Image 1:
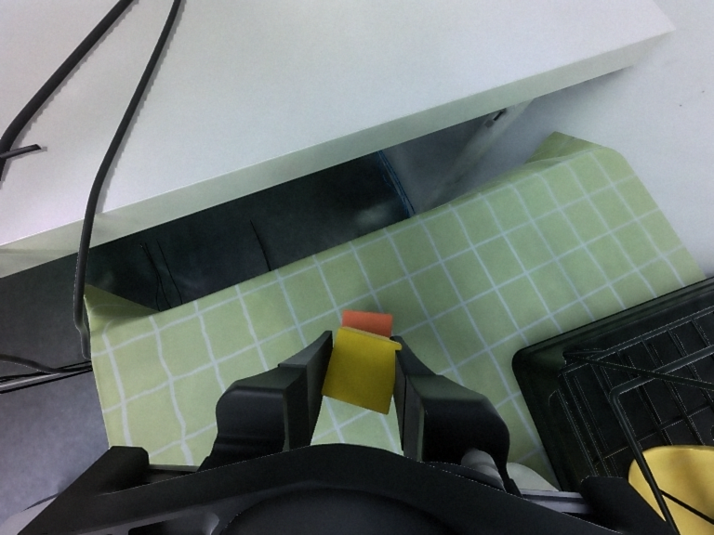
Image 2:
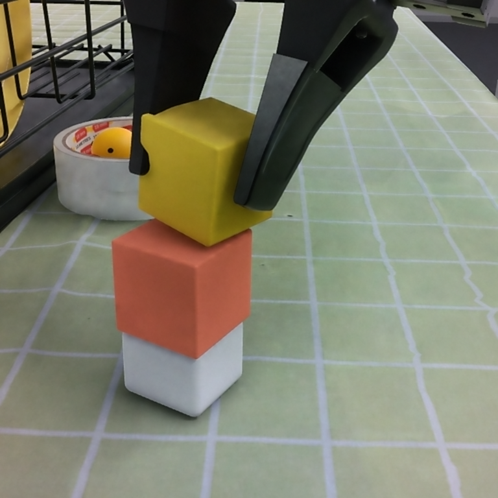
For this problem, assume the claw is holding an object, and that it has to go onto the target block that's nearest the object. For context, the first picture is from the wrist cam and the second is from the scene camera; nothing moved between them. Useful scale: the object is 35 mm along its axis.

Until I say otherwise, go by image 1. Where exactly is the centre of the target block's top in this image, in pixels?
(366, 338)

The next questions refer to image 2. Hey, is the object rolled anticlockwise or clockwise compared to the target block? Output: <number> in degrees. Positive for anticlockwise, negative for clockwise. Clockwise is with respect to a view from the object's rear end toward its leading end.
-9.2

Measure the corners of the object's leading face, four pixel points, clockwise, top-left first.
(136, 209), (203, 184), (273, 218), (208, 248)

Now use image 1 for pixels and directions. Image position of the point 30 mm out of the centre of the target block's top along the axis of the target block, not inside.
(371, 344)

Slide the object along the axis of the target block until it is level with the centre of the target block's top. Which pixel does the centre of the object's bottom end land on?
(363, 357)

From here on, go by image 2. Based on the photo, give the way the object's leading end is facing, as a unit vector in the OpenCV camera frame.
[-0.11, 0.86, 0.50]

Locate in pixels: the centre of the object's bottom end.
(205, 213)

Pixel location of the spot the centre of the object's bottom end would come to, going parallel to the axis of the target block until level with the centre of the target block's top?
(205, 222)

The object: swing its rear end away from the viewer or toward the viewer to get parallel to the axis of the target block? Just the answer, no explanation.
Away

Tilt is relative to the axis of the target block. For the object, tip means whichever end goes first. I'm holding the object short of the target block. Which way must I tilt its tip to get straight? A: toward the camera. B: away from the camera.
A

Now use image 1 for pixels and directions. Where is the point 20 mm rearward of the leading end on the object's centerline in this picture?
(362, 364)

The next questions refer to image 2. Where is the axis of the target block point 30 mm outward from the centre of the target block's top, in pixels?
(181, 149)

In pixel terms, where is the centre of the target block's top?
(183, 233)

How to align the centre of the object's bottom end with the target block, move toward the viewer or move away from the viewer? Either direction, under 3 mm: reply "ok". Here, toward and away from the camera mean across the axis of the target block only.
Toward

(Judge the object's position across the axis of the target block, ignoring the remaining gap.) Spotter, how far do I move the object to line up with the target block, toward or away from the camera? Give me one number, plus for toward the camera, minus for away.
+9.6 mm

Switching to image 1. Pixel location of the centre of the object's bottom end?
(363, 358)

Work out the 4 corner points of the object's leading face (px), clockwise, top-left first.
(345, 325), (395, 339), (383, 393), (331, 378)

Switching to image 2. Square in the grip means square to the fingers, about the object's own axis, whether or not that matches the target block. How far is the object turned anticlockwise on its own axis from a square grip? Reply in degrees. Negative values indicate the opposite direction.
-12.3

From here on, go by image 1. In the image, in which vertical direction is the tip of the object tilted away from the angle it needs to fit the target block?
Down

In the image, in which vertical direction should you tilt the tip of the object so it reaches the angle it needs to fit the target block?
Up
